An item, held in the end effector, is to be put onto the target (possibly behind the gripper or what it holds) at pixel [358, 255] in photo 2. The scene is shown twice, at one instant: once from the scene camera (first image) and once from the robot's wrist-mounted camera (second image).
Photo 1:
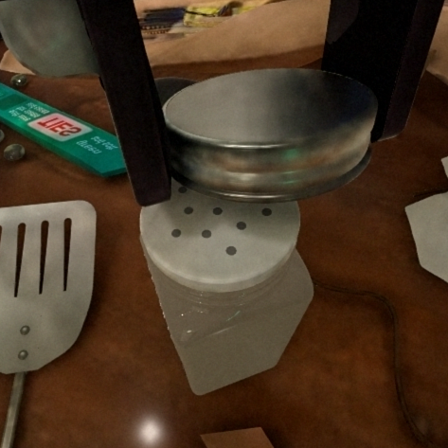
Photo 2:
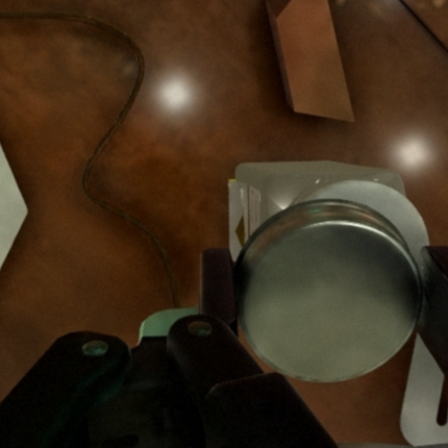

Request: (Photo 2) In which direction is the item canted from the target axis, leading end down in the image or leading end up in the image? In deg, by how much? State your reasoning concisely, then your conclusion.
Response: Leading end at (322, 283)
10 mm back along its center line: (329, 303)
If it were straight, that would be at (333, 293)
The difference has a component of 10.2 px down in the image
At about 4.24 px/mm, that's 10.2 / 4.24 = 2.4 mm
Its tail end leans asin(2.4 / 10) = 14° that way, so its leading end points up in the image
Answer: 14° up
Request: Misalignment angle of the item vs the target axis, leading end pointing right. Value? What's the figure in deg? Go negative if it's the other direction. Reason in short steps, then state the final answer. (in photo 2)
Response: Leading end at (322, 283)
10 mm back along its center line: (329, 303)
If it were straight, that would be at (333, 293)
The difference has a component of 2.7 px left
At about 4.26 px/mm, that's 2.7 / 4.26 = 0.6 mm
Its tail end leans asin(0.6 / 10) = 3° that way, so its leading end points right
Answer: 3
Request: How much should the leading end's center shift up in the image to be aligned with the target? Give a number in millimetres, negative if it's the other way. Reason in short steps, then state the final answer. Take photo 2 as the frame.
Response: Leading end at (322, 283), target at (358, 255)
Gap along the axis ≈ 11.3 mm
Pushed straight on, it lands at (311, 274)
Its miss has a component of 18.4 px down in the image
Scale that way ≈ 3.76 px/mm
Offset = 18.4 / 3.76 = 4.9 mm
Answer: 4.9
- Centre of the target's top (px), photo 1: (216, 209)
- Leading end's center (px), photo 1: (258, 146)
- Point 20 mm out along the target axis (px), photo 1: (214, 147)
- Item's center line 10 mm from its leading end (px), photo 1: (260, 103)
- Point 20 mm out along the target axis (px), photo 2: (384, 270)
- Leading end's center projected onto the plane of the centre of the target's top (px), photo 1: (255, 180)
